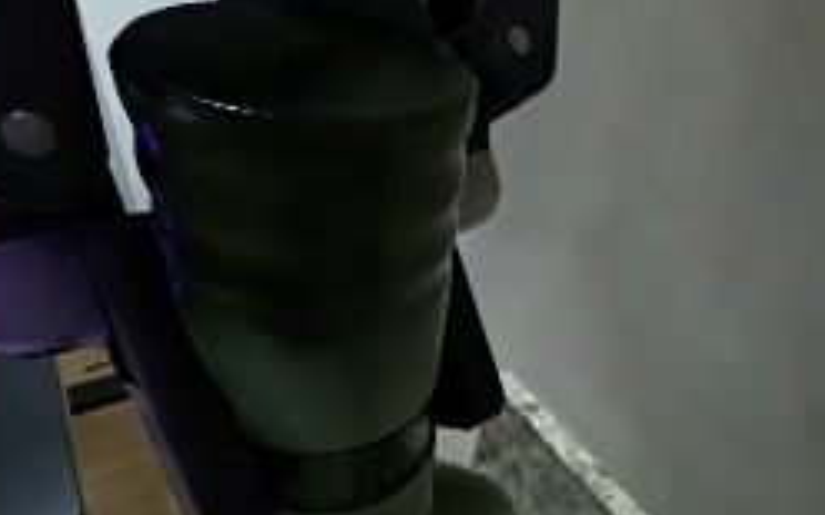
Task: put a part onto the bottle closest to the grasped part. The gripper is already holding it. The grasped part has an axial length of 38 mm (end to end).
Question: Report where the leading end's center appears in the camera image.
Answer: (322, 359)
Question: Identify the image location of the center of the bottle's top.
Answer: (329, 371)
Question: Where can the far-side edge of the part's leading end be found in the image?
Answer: (319, 288)
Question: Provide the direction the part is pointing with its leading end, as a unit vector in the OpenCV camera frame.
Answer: [-0.16, 0.71, 0.68]
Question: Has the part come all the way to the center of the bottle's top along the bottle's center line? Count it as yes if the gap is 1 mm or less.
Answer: yes
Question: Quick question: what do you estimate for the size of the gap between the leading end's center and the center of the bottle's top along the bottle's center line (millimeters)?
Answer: 0.7
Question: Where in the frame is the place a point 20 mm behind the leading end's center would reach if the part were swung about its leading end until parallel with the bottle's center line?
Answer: (315, 226)
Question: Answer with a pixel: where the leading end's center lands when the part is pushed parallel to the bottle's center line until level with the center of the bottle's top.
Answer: (322, 363)
